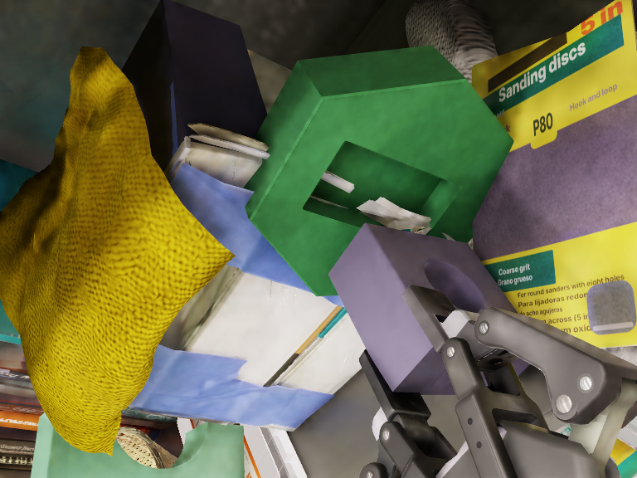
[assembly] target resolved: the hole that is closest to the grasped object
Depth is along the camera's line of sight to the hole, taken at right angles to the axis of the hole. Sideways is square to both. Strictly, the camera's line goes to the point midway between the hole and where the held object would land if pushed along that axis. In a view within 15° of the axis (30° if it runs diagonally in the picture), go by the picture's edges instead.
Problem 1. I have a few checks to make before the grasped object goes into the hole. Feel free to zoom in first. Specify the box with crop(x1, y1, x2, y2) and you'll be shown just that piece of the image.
crop(240, 100, 520, 380)
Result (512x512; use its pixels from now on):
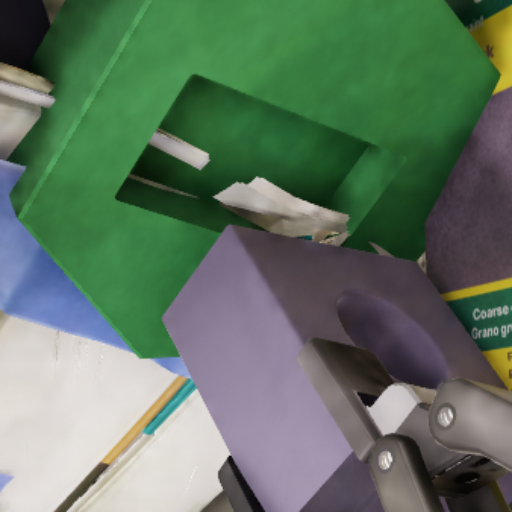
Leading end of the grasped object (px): x=293, y=288
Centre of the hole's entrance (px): x=265, y=177
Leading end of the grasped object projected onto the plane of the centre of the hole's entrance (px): x=270, y=250

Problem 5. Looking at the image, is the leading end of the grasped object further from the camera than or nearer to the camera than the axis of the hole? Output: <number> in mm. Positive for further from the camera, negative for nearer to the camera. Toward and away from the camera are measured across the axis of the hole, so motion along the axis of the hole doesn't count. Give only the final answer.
+25.8

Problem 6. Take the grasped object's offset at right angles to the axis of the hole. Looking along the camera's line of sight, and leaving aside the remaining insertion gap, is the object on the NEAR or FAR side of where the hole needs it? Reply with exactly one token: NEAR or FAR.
FAR

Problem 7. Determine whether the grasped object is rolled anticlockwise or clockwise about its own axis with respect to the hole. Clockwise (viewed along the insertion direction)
Anticlockwise

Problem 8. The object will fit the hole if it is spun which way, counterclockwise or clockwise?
clockwise

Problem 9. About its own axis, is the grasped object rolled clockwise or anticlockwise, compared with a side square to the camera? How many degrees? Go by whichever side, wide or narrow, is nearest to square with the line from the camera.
33° anticlockwise

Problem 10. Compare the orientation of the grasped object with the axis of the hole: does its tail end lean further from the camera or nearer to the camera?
Further
